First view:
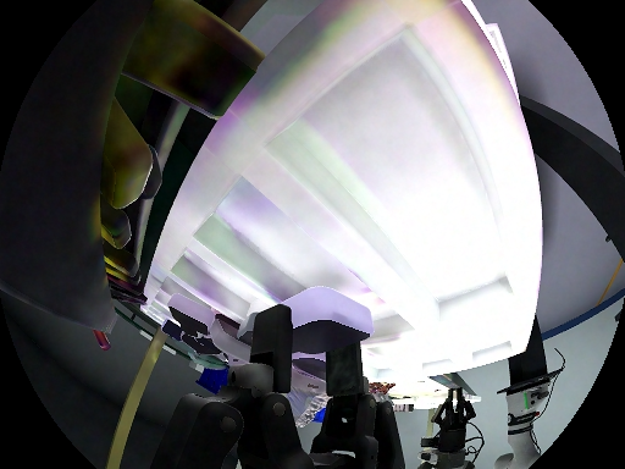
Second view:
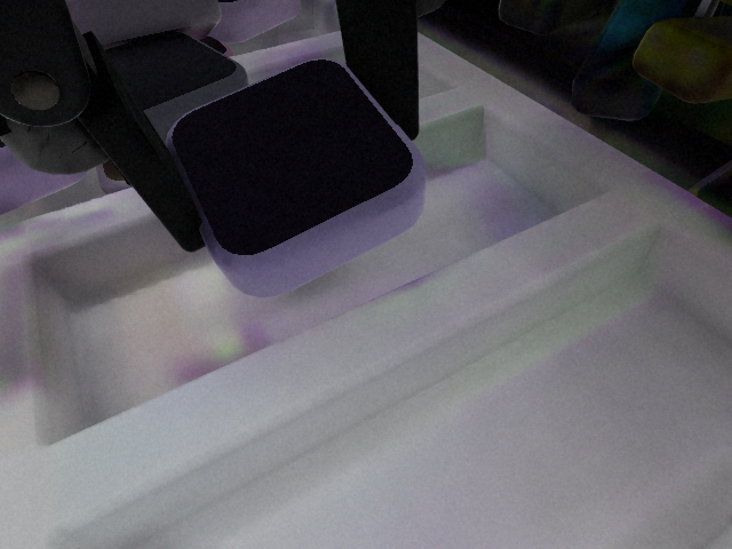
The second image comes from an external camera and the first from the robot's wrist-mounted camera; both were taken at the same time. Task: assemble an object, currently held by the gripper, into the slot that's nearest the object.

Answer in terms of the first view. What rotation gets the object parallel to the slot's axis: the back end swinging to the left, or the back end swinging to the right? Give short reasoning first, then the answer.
Leading end at (315, 313)
10 mm back along its center line: (316, 330)
If it were straight, that would be at (311, 330)
The difference has a component of 5.3 px to the right
At about 1.96 px/mm, that's 5.3 / 1.96 = 2.7 mm
Its back end leans asin(2.7 / 10) = 16° that way, so its leading end points to the left
=> left

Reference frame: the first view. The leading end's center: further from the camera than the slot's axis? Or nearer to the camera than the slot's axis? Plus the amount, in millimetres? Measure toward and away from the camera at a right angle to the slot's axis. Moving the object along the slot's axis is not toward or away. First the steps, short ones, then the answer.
The first view: leading end at (315, 313), slot at (320, 294)
The second view: leading end at (302, 191), slot at (335, 222)
Let g be the gap along the axis, d the offset away from the first view's camera, and s the offset to the right in the first view
s ≈ -0.1 mm
In the first view it looks 10.5 mm out along the axis: 0.87 g + 0.49 d = 10.5
In the second view it looks -7.1 mm across the axis (right is positive): -0.89 d - 0.45 s = -7.1
Solving: g = 7.5 mm, d = 8.0 mm
=> further, 8.0 mm

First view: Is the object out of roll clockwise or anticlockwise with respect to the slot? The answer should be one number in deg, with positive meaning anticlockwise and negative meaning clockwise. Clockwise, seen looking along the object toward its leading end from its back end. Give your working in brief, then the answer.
Across its leading end, its midline runs from (286, 325) to (352, 296)
Matched to the slot, that would run from (287, 326) to (351, 296)
So it's rolled about 2° clockwise
=> -2

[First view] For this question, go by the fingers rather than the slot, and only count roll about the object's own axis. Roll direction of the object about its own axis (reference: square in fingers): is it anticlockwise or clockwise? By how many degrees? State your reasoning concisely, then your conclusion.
Across its leading end, its midline runs from (286, 325) to (352, 296)
Square in the fingers, that would run from (286, 325) to (351, 296)
So it's rolled about 1° clockwise
=> clockwise, 1°

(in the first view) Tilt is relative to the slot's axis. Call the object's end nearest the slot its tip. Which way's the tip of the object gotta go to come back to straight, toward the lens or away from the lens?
Toward

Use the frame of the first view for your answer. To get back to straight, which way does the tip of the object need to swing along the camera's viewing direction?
Toward the camera
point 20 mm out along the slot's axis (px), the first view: (311, 329)
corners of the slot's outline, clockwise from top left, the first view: (238, 173), (418, 331), (355, 342), (192, 233)
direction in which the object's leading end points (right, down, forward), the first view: [-0.05, -0.70, 0.71]
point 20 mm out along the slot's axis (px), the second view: (328, 152)
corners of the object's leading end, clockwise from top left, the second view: (182, 167), (343, 95), (438, 219), (249, 316)
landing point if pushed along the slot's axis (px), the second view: (306, 216)
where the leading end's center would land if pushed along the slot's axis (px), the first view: (318, 301)

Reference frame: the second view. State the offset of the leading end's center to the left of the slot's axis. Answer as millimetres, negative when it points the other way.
6.9

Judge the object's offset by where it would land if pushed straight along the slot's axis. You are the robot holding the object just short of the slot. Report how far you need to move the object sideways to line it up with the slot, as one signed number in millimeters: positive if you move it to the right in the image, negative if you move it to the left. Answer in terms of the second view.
+6.9 mm
